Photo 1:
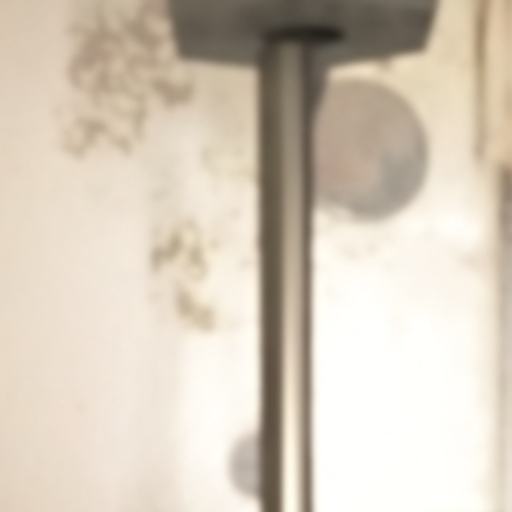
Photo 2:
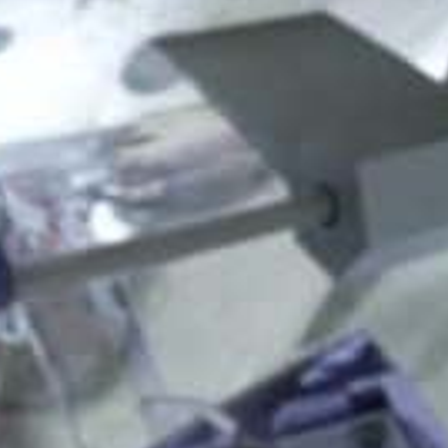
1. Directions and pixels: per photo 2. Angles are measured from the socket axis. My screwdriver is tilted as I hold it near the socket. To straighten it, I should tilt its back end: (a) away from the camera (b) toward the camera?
a
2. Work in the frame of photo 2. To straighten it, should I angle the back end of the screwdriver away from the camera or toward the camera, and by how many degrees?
Away from the camera, 2.4 degrees
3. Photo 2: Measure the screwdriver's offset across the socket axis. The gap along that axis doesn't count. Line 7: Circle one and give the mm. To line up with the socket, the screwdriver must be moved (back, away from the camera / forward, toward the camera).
Back, away from the camera, 2.4 mm
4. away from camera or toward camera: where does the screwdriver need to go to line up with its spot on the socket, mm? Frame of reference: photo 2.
away from camera, 2.4 mm
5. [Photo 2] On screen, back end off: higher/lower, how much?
Lower, 1.7°
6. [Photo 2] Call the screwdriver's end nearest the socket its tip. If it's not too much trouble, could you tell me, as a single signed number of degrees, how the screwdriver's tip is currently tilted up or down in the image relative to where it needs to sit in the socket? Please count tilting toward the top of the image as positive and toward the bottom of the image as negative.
+1.7°
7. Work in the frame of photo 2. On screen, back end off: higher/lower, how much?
Lower, 1.7°
